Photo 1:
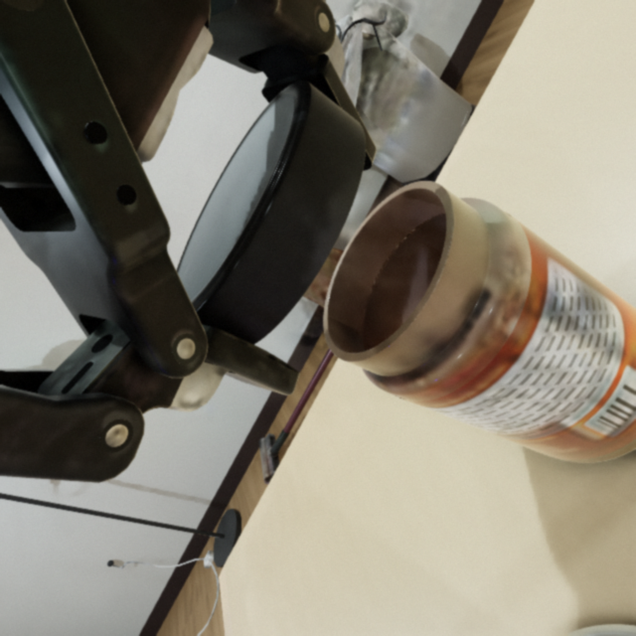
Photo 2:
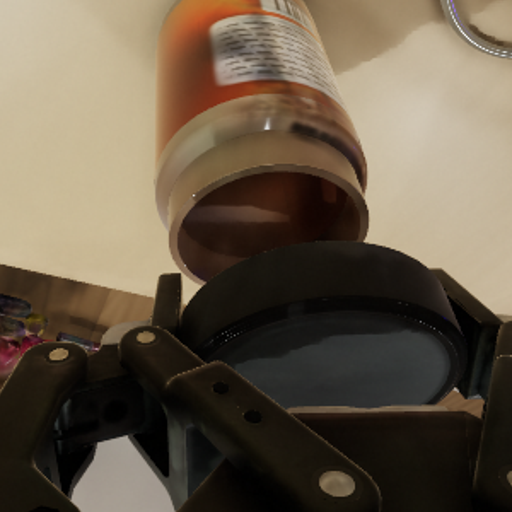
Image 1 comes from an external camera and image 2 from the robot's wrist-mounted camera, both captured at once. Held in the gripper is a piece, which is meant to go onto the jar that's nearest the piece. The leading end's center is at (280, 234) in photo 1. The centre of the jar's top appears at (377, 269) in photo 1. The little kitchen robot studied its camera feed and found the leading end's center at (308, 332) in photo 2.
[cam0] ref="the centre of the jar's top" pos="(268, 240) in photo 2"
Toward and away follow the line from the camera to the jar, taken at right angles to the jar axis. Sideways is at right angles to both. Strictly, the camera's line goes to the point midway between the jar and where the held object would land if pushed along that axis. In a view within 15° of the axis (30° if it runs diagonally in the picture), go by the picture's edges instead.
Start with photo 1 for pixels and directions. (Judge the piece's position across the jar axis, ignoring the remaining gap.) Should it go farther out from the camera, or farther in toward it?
Farther out from the camera, 5.0 mm.

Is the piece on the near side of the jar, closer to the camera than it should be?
Yes

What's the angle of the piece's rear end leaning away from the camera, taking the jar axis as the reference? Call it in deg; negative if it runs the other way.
-2.9

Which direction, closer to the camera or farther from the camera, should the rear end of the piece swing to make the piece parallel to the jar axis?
Farther

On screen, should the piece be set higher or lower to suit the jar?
higher

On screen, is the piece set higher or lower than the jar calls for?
lower
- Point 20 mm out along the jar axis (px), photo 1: (329, 243)
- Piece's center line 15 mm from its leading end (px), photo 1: (235, 207)
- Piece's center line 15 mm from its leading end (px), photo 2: (318, 379)
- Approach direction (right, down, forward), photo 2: [-0.04, -0.77, 0.64]
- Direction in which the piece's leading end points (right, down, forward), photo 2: [-0.02, -0.72, 0.69]
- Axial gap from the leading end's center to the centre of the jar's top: 37.0 mm
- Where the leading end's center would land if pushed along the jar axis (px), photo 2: (288, 234)
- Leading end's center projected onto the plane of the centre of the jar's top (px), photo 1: (377, 285)

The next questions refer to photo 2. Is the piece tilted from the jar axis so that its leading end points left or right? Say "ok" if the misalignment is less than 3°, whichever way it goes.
ok
